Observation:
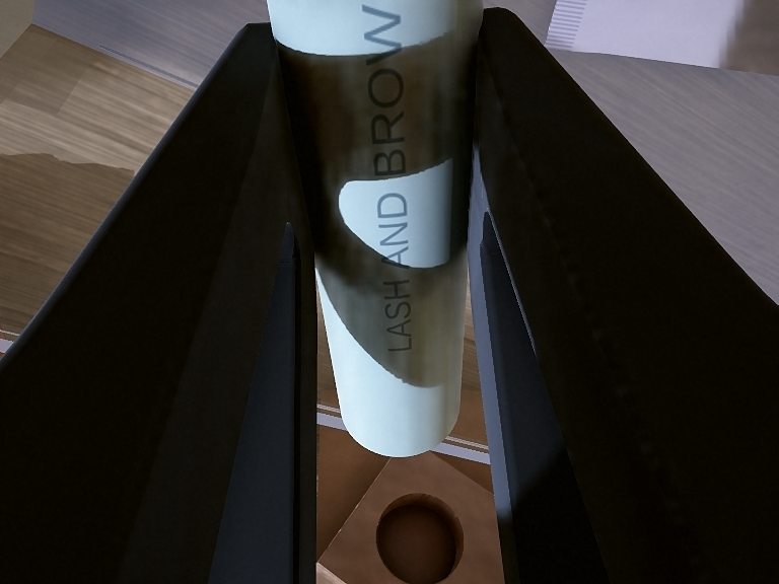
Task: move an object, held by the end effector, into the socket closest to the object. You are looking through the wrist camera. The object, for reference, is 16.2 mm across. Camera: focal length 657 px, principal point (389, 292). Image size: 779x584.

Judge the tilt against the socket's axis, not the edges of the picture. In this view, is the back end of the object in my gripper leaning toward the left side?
Yes
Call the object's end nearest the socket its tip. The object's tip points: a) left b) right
b
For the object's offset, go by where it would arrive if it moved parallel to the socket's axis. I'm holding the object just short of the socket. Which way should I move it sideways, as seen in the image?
Right.
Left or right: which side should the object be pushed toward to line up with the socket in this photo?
right
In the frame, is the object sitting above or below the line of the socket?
Below
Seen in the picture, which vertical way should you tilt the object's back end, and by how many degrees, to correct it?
Down, 7°
